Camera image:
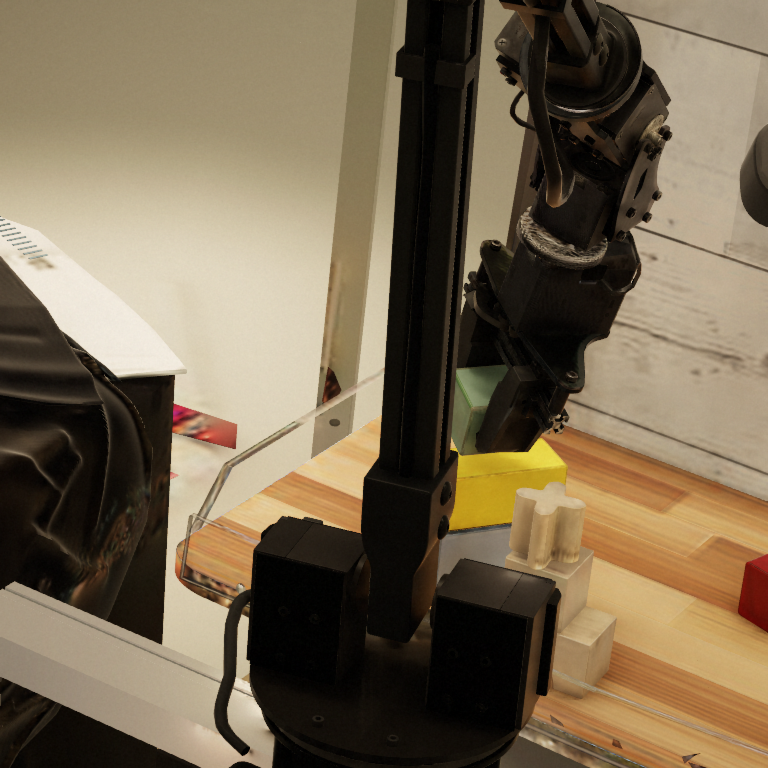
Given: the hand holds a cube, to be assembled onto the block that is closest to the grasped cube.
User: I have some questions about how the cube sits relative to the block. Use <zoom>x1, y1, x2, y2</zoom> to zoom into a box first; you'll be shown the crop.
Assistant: <zoom>290, 310, 610, 630</zoom>
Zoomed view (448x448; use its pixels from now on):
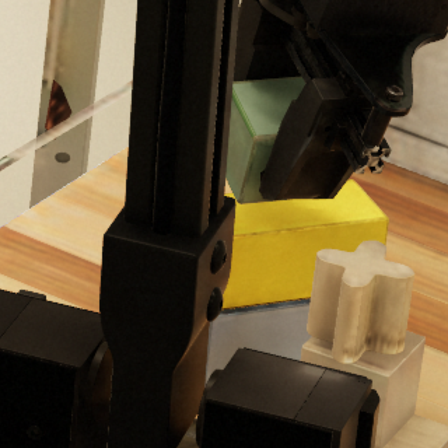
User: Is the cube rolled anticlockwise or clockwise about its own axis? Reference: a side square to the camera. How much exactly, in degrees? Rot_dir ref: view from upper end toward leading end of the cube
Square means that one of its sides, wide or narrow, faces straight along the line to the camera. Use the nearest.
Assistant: Anticlockwise, 30°
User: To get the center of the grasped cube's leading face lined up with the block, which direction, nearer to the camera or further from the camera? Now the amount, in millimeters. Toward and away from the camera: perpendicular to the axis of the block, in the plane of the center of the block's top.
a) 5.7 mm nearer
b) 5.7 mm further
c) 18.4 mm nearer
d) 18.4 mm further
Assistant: d
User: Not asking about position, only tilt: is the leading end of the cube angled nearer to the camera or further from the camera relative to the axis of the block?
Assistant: Further
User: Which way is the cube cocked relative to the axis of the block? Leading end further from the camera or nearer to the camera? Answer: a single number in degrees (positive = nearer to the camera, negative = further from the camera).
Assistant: -13
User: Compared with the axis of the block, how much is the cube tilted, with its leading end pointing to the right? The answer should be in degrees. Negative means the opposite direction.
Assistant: -6
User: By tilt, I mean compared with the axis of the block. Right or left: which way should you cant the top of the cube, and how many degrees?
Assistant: Left, 6 degrees
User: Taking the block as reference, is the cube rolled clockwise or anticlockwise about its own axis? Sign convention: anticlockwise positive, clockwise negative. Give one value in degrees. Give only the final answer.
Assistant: -2
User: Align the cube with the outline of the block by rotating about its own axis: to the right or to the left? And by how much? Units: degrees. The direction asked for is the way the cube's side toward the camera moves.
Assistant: Right, 2°
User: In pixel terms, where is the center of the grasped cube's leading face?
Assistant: (264, 172)
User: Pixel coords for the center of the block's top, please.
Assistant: (290, 206)
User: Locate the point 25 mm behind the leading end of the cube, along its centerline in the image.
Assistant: (280, 115)
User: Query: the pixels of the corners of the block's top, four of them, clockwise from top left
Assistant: (190, 196), (354, 177), (391, 217), (225, 238)
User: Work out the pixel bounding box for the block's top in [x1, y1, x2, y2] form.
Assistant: [190, 177, 391, 238]
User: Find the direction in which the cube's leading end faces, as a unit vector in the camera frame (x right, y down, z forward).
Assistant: [-0.17, 0.74, 0.64]
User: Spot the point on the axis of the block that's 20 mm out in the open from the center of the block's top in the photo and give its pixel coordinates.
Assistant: (297, 154)
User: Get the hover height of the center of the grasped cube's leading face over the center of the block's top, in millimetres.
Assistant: 21.3 mm
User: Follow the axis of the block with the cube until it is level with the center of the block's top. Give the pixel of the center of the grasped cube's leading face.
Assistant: (257, 229)
